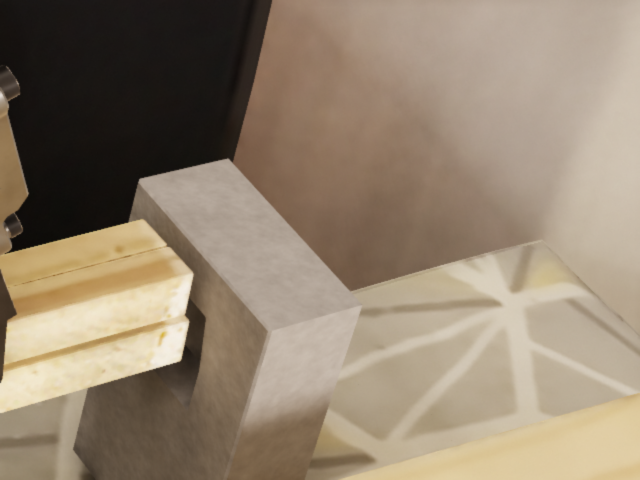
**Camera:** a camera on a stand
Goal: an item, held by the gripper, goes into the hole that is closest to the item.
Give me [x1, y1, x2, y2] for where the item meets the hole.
[0, 90, 390, 480]
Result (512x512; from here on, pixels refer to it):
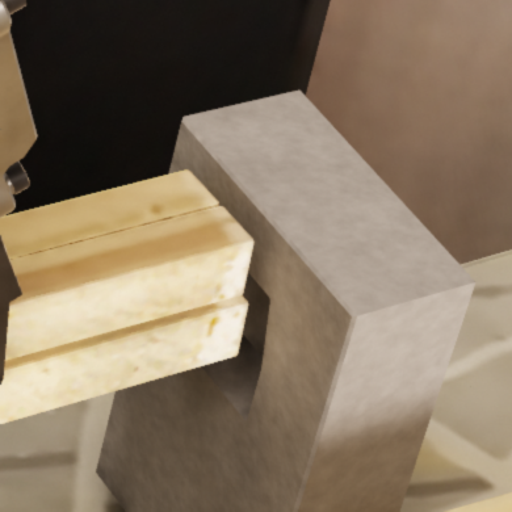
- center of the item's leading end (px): [215, 261]
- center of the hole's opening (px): [221, 316]
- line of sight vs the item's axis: 60°
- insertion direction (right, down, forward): [0.79, -0.21, 0.58]
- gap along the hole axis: 2.7 mm
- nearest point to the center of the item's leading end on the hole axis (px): [209, 319]
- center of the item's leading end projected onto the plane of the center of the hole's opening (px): [227, 257]
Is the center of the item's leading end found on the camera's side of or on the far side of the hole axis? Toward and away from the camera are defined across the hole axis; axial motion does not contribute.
camera's side
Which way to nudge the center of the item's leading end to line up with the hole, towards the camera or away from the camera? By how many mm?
away, 7.6 mm
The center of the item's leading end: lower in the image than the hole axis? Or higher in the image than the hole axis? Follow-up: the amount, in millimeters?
higher, 10.4 mm
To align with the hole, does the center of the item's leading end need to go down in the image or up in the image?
down
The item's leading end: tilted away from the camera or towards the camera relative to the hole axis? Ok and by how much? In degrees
towards, 1°
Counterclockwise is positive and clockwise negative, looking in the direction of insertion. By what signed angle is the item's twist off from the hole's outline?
+3°
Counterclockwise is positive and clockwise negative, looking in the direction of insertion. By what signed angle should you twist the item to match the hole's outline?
-3°
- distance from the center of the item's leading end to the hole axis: 12.9 mm
